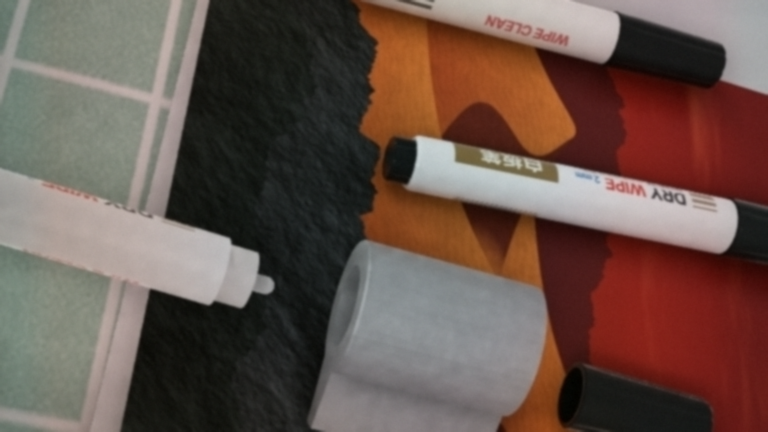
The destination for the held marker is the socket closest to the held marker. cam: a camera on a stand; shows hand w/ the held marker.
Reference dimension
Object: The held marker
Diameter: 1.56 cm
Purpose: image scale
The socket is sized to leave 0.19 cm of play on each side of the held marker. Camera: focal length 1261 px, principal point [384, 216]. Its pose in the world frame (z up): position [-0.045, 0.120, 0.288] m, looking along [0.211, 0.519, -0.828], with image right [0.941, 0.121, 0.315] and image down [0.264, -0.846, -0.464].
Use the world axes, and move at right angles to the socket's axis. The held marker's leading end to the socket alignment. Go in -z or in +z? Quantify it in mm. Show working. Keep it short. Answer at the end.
Move down in the image ≈ -0.3 mm, along [0.00, -0.89, -0.46]
Move away from the camera ≈ 0.2 mm, along [0.00, 0.46, -0.89]
z: -0.3 × -0.46 + 0.2 × -0.89 = 0.0 mm
Final answer: 0.0 mm
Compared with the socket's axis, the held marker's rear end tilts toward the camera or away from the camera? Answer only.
Toward
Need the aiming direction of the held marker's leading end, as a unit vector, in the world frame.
[0.99, 0.02, -0.10]
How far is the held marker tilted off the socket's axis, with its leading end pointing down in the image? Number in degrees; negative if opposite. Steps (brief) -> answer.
Leading end at [273, 287]
50 mm back along its center line: [57, 223]
If it were straight, that would be at [54, 230]
The difference has a component of 7.6 px up in the image
At about 4.61 px/mm, that's 7.6 / 4.61 = 1.6 mm
Its rear end leans asin(1.6 / 50) = 2° that way, so its leading end points down in the image
Final answer: 2
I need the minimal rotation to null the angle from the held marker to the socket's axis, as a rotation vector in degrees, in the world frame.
[0, -6, -1]
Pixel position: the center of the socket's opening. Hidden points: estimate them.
[346, 305]
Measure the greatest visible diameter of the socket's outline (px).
84 px
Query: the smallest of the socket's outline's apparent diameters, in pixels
17 px
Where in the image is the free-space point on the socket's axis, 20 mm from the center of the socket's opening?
[263, 283]
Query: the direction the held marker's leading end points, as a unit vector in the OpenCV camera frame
[0.91, 0.30, 0.31]
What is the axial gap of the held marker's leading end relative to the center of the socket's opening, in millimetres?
17.5 mm
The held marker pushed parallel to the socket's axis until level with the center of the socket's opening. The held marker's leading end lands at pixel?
[346, 306]
